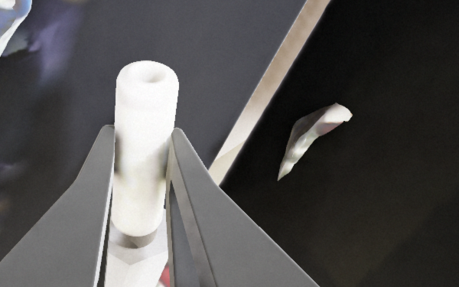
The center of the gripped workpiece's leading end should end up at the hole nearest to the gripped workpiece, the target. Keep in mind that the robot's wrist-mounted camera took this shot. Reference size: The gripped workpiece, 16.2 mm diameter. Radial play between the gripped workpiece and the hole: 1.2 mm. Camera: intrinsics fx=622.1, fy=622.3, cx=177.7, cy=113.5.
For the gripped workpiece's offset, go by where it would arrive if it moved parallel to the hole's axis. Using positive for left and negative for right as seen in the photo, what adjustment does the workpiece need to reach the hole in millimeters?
+1.7 mm
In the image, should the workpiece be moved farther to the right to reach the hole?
No
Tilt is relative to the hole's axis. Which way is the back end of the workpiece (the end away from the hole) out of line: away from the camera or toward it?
Toward it
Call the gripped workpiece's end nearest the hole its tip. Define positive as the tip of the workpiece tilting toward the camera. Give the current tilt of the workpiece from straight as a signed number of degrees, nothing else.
-2
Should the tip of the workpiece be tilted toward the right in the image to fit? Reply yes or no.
no
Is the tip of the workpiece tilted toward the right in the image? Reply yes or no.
yes
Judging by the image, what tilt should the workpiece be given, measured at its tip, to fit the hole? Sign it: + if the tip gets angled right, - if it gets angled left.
-10°
